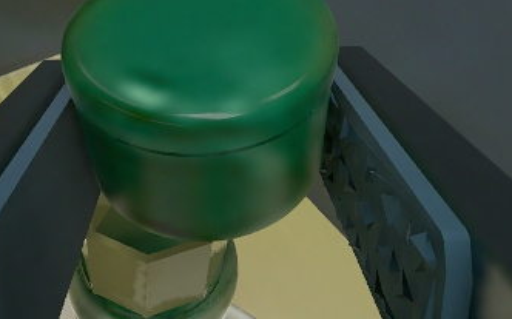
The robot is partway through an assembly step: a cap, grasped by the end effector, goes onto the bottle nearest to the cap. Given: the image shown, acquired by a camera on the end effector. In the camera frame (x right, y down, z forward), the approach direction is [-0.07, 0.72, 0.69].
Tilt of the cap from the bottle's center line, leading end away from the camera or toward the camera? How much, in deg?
Toward, 2°

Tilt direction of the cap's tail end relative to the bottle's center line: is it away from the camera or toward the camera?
Away

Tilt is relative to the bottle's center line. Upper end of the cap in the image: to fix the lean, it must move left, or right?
right

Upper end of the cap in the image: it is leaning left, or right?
left

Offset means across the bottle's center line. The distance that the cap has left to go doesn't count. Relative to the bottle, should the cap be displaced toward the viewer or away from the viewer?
Away from the viewer

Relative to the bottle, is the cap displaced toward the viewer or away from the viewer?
Toward the viewer

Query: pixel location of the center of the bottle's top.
(154, 187)

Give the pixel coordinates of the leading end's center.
(206, 144)

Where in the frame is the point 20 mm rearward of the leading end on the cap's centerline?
(199, 41)

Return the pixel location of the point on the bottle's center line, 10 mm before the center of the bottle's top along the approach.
(154, 151)

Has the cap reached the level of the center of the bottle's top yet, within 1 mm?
No

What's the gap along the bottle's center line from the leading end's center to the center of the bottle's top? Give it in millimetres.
17 mm

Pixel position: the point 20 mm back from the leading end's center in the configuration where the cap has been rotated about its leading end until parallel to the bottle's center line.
(217, 44)

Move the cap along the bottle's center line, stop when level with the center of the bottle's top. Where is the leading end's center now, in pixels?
(199, 207)
